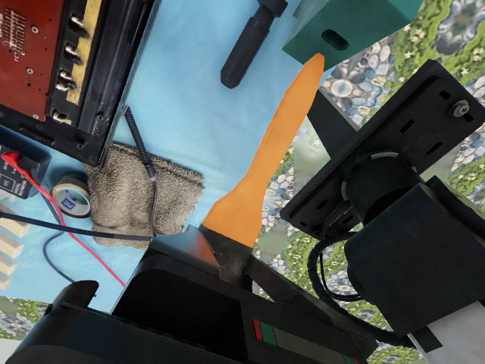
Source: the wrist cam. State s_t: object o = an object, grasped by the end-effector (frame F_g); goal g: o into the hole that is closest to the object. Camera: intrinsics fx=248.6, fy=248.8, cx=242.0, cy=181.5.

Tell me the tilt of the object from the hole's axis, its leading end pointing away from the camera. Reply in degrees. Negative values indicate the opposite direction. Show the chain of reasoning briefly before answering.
If it were straight, the object would be seen about 59° from end-on
It's seen about 57° from end-on
Its tail end leans 59 - 57 = 2° nearer to the camera, so its leading end points further from the camera
Answer: 2
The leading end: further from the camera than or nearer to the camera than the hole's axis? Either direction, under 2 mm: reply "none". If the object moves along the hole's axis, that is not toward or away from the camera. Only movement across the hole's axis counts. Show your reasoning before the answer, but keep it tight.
Leading end at (319,56), hole at (335,40)
Gap along the axis ≈ 7.5 mm
Pushed straight in, it lands at (325,45)
Its miss has a component of 8.3 px further from the camera
Scale that way ≈ 1.18 px/mm
Offset = 8.3 / 1.18 = 7.0 mm
Answer: further
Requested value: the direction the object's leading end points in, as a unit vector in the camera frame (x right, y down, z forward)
[0.46, -0.89, 0.04]
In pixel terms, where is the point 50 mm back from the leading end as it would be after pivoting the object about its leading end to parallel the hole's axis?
(280,133)
